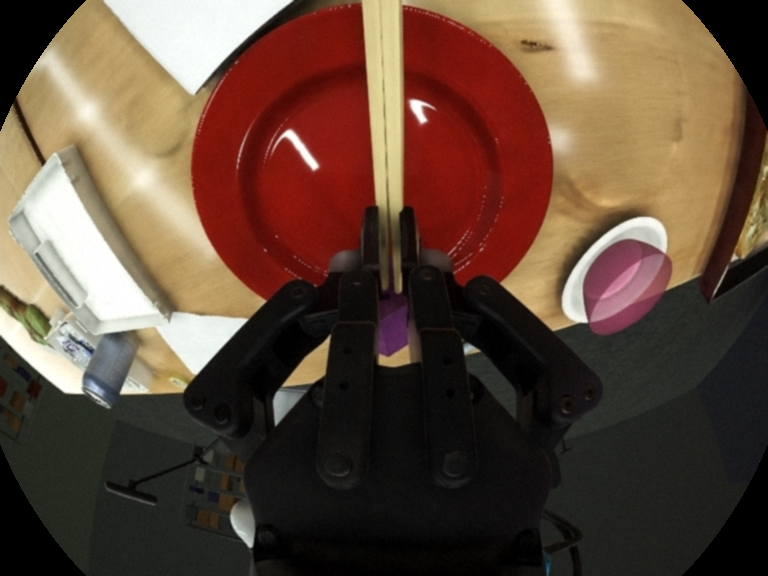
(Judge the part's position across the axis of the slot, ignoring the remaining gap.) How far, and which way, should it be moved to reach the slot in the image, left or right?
8.0 mm left

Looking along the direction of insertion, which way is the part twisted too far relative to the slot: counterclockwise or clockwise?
clockwise

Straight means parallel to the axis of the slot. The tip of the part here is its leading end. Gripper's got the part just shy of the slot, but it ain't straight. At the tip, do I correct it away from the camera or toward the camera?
Toward

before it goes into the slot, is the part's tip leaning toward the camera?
no

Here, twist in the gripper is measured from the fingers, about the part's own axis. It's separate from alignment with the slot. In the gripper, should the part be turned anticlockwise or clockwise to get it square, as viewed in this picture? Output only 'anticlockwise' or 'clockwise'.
anticlockwise

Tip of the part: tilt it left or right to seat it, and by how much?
Right by 6°
